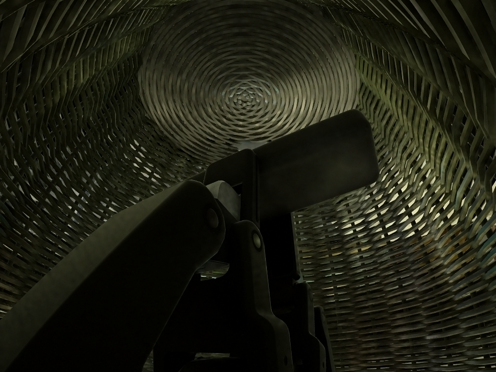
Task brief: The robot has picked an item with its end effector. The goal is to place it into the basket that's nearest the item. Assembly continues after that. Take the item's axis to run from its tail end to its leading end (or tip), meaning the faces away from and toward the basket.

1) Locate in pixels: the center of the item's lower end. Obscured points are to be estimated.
(263, 173)
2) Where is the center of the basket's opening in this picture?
(235, 183)
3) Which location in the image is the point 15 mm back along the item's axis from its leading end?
(265, 197)
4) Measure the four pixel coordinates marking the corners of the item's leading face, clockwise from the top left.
(162, 188), (355, 105), (368, 159), (200, 220)
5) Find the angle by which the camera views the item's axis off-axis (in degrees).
44°
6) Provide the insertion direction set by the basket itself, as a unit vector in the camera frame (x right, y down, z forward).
[0.02, -0.83, 0.56]
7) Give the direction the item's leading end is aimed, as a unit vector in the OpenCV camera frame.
[-0.01, -0.73, 0.69]
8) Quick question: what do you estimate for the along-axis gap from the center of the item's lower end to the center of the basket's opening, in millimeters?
9 mm
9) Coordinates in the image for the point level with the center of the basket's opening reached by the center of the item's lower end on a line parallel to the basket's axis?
(262, 158)
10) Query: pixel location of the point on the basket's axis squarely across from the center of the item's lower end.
(235, 197)
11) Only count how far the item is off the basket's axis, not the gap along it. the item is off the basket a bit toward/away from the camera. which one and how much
toward, 23 mm
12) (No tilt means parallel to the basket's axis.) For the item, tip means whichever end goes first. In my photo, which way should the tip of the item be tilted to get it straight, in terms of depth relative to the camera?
Toward the camera
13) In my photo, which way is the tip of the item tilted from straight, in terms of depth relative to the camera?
Away from the camera
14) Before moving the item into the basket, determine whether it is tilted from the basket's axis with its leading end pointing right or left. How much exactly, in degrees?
left, 2°
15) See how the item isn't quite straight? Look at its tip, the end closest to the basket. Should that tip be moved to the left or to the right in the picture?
Right
